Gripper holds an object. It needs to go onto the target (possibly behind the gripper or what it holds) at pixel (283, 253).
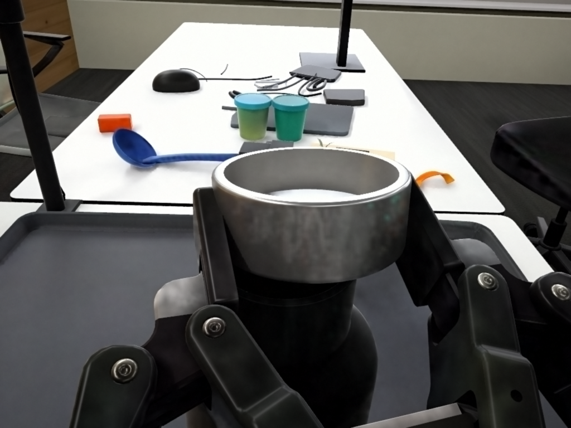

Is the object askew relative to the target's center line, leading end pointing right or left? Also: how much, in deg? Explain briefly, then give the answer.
Leading end at (309, 238)
20 mm back along its center line: (310, 175)
If it were straight, that would be at (314, 180)
The difference has a component of 3.5 px left
At about 3.52 px/mm, that's 3.5 / 3.52 = 1.0 mm
Its top leans asin(1.0 / 20) = 3° that way, so its leading end points right
Final answer: 3° right

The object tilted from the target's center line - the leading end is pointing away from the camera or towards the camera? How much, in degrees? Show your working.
If it were straight, the object would be seen about 56° from end-on
It's seen about 65° from end-on
Its top leans 65 - 56 = 9° away from the camera, so its leading end points towards the camera
Final answer: 9° towards

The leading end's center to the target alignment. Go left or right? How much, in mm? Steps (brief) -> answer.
Leading end at (309, 238), target at (283, 253)
Gap along the axis ≈ 8.7 mm
Pushed straight on, it lands at (307, 261)
Its miss has a component of 25.2 px right
Scale that way ≈ 3.16 px/mm
Offset = 25.2 / 3.16 = 8.0 mm
Final answer: 8.0 mm left

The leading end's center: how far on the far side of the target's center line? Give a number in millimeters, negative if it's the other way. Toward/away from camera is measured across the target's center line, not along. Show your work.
Leading end at (309, 238), target at (283, 253)
Gap along the axis ≈ 8.7 mm
Pushed straight on, it lands at (307, 261)
Its miss has a component of 6.5 px towards the camera
Scale that way ≈ 1.89 px/mm
Offset = 6.5 / 1.89 = 3.4 mm
Final answer: -3.4
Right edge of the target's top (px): (359, 258)
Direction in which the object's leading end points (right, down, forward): [0.00, 0.93, 0.37]
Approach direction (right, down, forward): [-0.04, 0.85, 0.52]
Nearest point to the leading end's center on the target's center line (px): (284, 230)
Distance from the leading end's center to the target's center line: 8.7 mm
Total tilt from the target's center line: 10°
